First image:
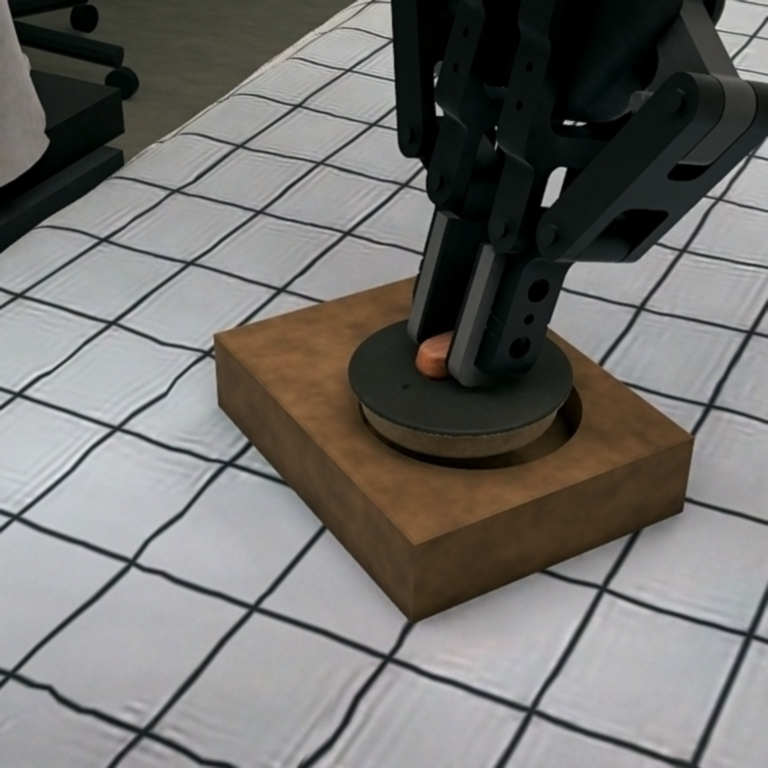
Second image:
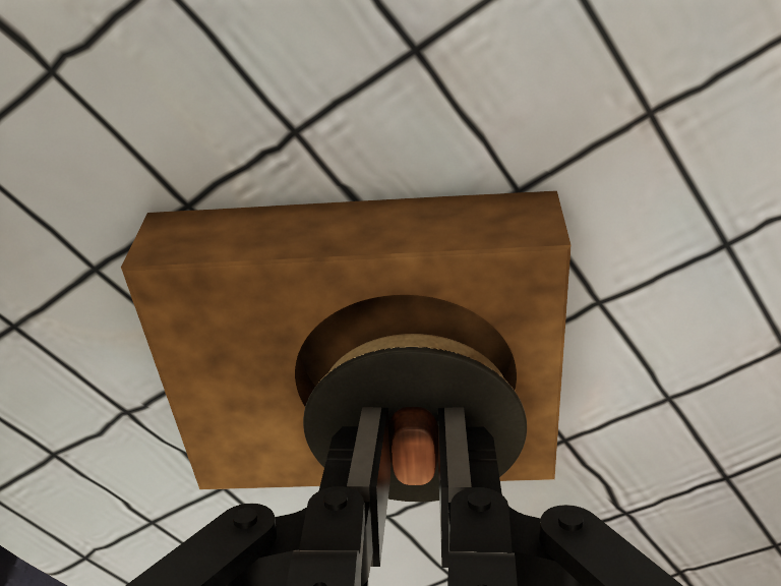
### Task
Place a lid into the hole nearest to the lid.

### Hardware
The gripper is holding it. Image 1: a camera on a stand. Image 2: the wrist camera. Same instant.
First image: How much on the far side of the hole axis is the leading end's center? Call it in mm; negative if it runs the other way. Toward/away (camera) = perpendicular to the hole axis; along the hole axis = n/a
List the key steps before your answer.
The first image: leading end at [459, 403], hole at [470, 402]
The second image: leading end at [415, 402], hole at [405, 381]
Let g be the gap along the axis, d the offset away from the first image's camera, and s the offset to the right in the first image
s ≈ -3.0 mm
In the first image it looks -0.3 mm out along the axis: 0.83 g + 0.56 d = -0.3
In the second image it looks 2.9 mm across the axis (right is positive): -0.86 d + 0.51 s = 2.9
Solving: g = 3.1 mm, d = -5.2 mm
Final answer: -5.2
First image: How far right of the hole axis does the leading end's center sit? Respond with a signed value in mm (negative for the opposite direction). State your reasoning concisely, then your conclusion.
Leading end at [459, 403], hole at [470, 402]
Gap along the axis ≈ 3.1 mm
Pushed straight in, it lands at [458, 412]
Its miss has a component of 10.8 px left
Scale that way ≈ 3.66 px/mm
Offset = 10.8 / 3.66 = 3.0 mm
Final answer: -3.0
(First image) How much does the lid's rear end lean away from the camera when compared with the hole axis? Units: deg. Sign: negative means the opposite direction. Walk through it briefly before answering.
If it were straight, the lid would be seen about 56° from end-on
It's seen about 57° from end-on
Its rear end leans 57 - 56 = 1° away from the camera, so its leading end points towards the camera
Final answer: 1
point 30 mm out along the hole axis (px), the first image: [475, 308]
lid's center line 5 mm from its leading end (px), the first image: [459, 387]
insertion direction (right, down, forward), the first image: [-0.01, 0.83, 0.55]
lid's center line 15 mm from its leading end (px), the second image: [413, 444]
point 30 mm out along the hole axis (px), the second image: [403, 466]
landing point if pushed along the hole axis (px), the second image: [415, 394]
